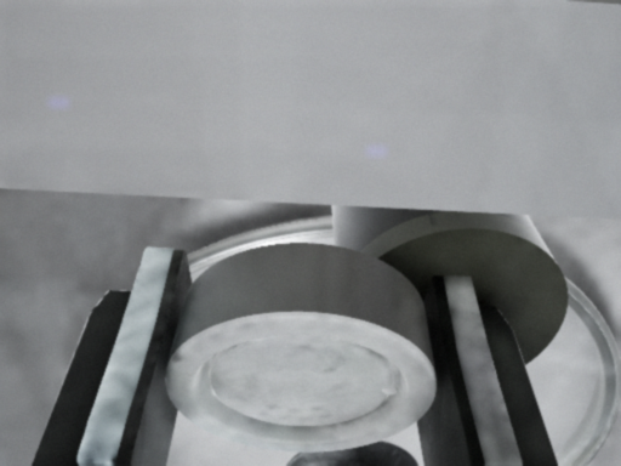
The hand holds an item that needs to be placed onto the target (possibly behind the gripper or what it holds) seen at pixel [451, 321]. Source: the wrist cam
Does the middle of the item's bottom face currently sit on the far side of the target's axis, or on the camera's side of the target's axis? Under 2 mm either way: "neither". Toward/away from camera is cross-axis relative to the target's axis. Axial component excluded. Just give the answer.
camera's side
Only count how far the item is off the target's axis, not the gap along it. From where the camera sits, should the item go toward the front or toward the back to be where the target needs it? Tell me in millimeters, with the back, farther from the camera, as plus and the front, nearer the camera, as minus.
+8.1 mm
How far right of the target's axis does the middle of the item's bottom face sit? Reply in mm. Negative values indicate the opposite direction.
-25.3
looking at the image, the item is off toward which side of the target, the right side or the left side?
the left side
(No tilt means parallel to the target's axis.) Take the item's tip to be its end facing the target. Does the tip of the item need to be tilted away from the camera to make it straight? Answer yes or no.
yes
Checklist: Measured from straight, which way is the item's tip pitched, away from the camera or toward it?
The tip is pitched 9° toward the camera.
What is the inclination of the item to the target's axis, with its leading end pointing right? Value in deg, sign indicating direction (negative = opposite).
3
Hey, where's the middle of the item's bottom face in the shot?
[303, 326]
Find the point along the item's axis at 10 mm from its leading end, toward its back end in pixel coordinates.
[302, 380]
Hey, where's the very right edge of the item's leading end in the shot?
[425, 314]
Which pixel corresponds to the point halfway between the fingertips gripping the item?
[303, 279]
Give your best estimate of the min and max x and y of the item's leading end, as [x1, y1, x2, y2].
[181, 242, 424, 386]
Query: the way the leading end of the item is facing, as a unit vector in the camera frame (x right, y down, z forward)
[0.01, -0.70, 0.71]
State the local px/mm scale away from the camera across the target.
3.9
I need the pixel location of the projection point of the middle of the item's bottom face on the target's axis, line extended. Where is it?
[456, 338]
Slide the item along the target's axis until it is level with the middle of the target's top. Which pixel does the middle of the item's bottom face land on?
[303, 309]
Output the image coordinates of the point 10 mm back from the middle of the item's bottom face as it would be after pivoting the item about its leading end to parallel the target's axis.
[303, 374]
